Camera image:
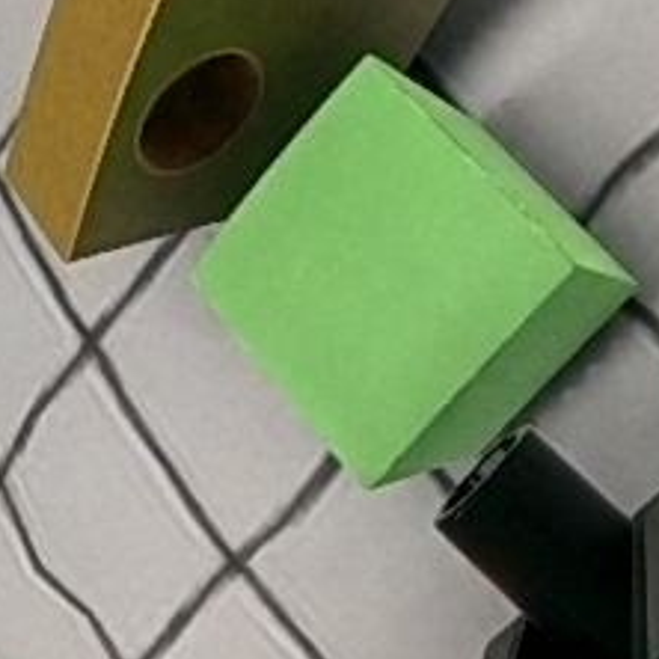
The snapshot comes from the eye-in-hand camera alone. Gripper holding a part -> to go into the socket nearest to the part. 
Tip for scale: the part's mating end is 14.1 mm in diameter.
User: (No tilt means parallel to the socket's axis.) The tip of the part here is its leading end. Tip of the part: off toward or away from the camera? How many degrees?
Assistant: Toward, 15°
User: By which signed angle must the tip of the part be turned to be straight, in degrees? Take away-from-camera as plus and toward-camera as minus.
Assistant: +15°
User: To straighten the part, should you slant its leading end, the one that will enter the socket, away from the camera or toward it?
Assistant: away
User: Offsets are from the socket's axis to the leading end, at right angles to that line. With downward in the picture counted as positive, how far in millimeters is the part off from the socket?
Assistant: +4 mm
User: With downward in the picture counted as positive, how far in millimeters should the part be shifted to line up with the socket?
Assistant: -4 mm
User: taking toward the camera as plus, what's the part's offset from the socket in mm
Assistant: +5 mm
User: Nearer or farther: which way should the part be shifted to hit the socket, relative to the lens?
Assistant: Farther
